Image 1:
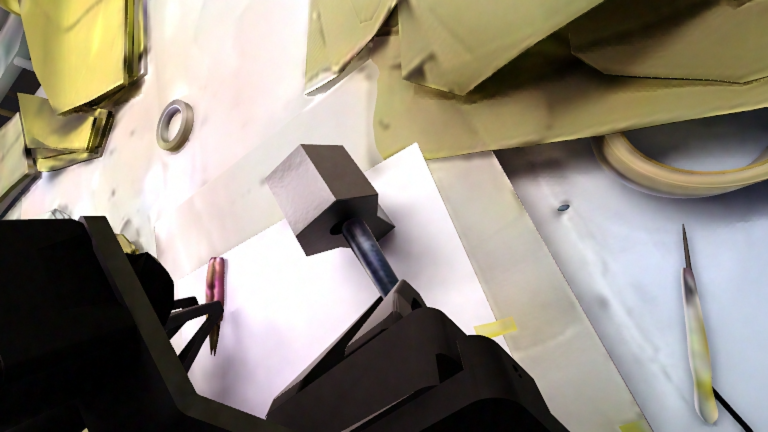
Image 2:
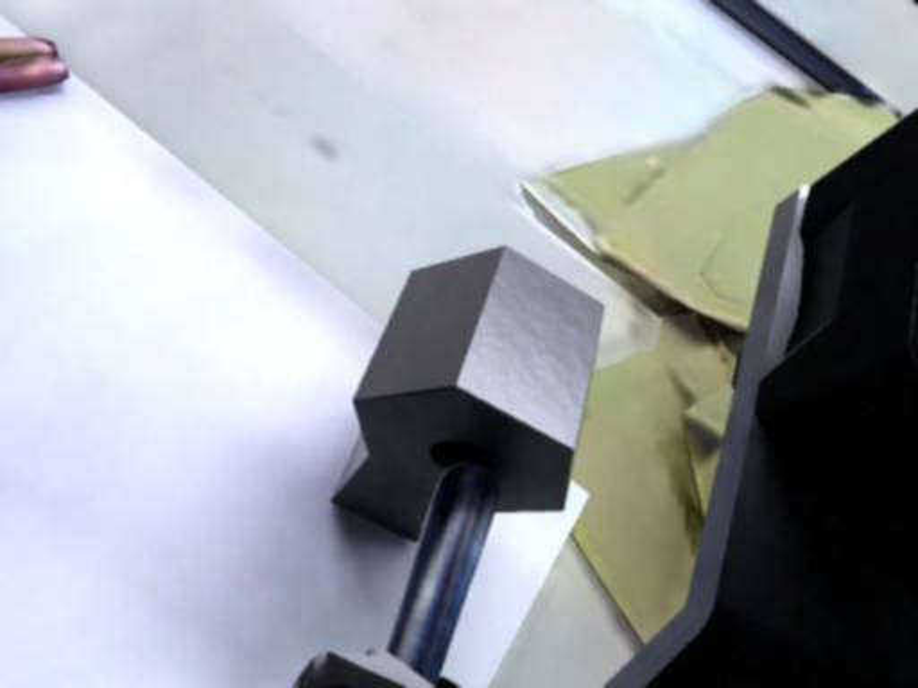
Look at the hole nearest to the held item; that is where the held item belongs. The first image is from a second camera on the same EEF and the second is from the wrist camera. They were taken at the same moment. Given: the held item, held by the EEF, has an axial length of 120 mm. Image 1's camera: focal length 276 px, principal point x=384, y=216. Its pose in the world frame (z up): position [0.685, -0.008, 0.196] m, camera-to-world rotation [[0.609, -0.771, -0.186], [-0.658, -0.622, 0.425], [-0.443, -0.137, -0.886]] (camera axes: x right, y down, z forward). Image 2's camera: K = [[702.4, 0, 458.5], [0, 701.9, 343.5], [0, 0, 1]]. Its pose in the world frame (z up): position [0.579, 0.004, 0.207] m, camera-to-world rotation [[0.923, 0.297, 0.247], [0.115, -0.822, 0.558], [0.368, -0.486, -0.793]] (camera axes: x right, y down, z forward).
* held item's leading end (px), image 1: x=350, y=223
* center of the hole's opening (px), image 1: x=341, y=226
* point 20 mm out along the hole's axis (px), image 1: x=357, y=252
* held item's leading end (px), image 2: x=473, y=475
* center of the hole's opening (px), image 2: x=461, y=459
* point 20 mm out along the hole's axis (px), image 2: x=437, y=532
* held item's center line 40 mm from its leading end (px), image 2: x=421, y=631
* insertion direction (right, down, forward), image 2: [0.28, -0.76, 0.59]
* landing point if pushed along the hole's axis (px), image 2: x=474, y=471
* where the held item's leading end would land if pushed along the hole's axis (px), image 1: x=349, y=222

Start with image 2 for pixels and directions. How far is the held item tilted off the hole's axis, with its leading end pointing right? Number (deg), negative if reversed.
+1

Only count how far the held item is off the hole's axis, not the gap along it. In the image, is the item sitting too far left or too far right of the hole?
Right
